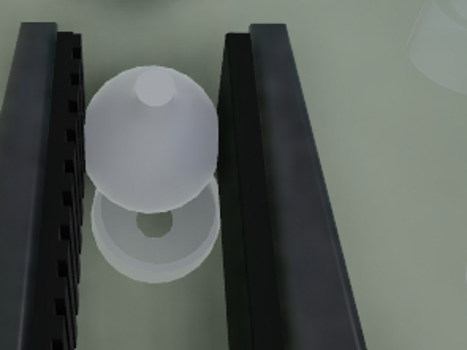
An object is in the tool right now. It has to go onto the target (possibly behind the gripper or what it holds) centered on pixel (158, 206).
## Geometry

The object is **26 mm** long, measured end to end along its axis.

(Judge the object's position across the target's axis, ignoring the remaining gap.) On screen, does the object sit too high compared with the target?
Yes
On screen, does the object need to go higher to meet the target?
No
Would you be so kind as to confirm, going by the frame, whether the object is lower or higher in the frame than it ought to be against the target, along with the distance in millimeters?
Higher, 7.3 mm
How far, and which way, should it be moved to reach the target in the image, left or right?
1.4 mm right
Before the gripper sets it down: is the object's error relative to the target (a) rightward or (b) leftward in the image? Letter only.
b
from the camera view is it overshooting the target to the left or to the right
to the left
